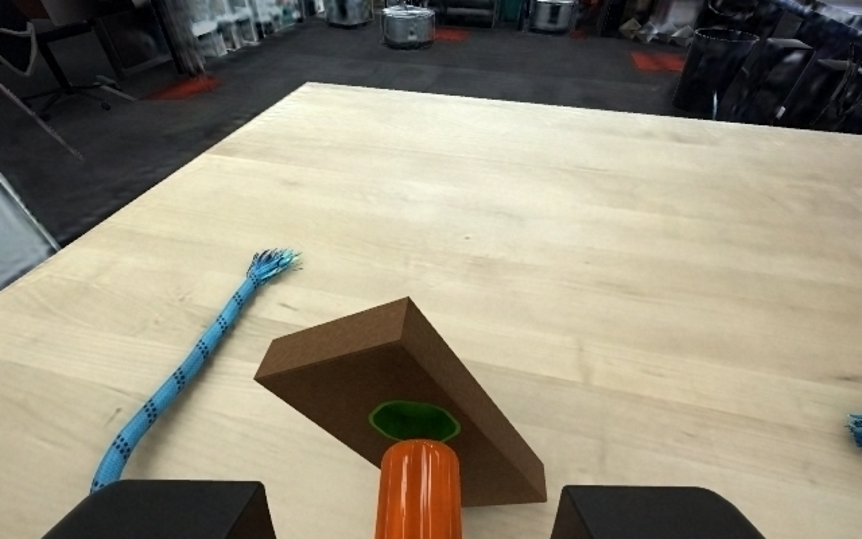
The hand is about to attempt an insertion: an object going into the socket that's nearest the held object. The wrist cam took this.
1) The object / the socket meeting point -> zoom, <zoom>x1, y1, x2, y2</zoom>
<zoom>350, 359, 530, 539</zoom>
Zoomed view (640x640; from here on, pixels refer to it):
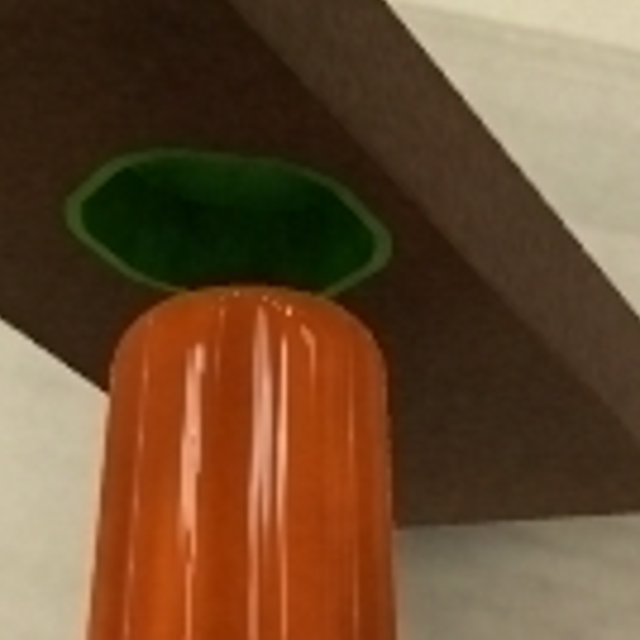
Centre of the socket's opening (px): (227, 232)
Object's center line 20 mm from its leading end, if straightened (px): (225, 524)
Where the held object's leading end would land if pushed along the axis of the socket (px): (260, 236)
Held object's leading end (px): (249, 321)
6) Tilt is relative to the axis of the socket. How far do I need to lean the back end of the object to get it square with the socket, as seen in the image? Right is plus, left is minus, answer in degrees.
-6°
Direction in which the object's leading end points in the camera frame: [0.01, -0.69, 0.72]
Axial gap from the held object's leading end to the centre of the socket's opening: 9.6 mm
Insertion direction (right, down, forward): [0.10, -0.67, 0.73]
